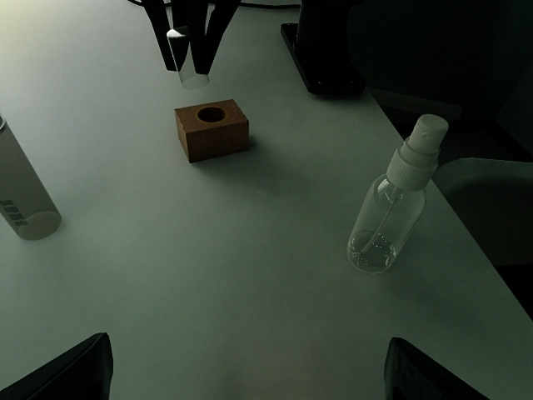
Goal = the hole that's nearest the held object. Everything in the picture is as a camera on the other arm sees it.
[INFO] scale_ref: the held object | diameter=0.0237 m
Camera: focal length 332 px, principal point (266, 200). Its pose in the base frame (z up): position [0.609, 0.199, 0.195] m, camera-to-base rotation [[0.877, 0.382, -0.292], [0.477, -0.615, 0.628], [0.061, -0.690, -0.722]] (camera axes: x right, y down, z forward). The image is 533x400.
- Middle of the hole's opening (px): (211, 114)
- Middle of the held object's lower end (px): (195, 82)
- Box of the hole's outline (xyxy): [197, 107, 225, 122]
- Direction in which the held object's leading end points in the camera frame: [0.10, 0.69, 0.72]
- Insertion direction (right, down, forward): [-0.06, 0.69, 0.72]
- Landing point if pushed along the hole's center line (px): (198, 111)

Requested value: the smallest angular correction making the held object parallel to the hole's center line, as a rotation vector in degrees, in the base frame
[-4, 8, 0]

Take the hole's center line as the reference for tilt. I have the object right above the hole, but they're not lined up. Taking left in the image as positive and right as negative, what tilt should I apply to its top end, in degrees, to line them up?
-8.9°

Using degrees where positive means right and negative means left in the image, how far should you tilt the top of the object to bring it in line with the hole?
8.9°

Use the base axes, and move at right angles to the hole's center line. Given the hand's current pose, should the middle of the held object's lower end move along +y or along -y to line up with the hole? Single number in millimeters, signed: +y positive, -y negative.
2.1

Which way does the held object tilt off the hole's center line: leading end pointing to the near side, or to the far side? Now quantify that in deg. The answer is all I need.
Near side, 1.6 degrees

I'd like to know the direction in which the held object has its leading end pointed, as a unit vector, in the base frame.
[0.14, 0.07, -0.99]

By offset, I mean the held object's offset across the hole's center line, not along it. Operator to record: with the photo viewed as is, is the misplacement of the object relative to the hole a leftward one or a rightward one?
Leftward

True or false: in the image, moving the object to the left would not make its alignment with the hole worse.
False

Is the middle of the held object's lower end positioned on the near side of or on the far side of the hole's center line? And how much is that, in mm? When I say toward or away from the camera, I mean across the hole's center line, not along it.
Far side, 6.4 mm

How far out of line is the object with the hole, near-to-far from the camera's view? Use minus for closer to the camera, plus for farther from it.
+6.4 mm

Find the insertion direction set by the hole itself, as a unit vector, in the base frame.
[0.00, 0.00, -1.00]
